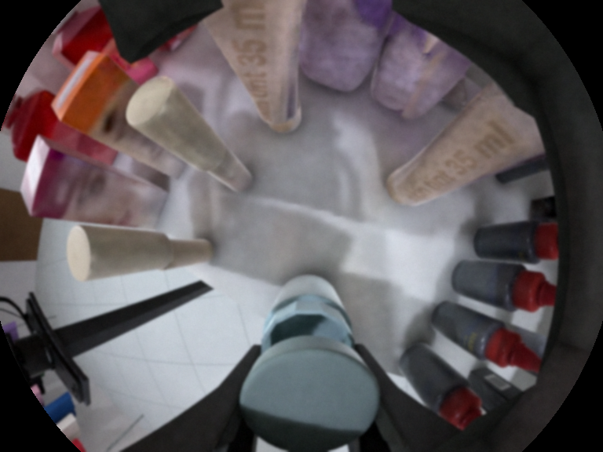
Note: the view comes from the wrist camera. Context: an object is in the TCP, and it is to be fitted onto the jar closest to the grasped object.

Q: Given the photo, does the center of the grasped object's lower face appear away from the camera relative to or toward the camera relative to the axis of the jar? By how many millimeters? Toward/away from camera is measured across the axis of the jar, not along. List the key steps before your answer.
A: Leading end at [309, 387], jar at [307, 352]
Gap along the axis ≈ 9.7 mm
Pushed straight on, it lands at [309, 373]
Its miss has a component of 20.3 px away from the camera
Scale that way ≈ 2.07 px/mm
Offset = 20.3 / 2.07 = 9.8 mm
Answer: 9.8 mm away

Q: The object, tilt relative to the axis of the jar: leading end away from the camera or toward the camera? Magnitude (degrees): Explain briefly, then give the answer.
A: If it were straight, the object would be seen about 39° from end-on
It's seen about 29° from end-on
Its rear end leans 39 - 29 = 10° toward the camera, so its leading end points away from the camera
Answer: 10° away

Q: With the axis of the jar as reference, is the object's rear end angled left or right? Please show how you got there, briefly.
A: Leading end at [309, 387]
10 mm back along its center line: [310, 401]
If it were straight, that would be at [309, 405]
The difference has a component of 0.9 px right
At about 3.21 px/mm, that's 0.9 / 3.21 = 0.3 mm
Its rear end leans asin(0.3 / 10) = 2° that way, so its leading end points left
Answer: Right
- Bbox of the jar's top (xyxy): [261, 310, 354, 387]
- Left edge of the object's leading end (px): [250, 385]
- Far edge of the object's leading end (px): [309, 429]
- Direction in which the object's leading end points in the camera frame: [0.00, 0.23, 0.97]
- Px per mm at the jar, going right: 2.7
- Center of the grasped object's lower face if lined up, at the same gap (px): [307, 366]
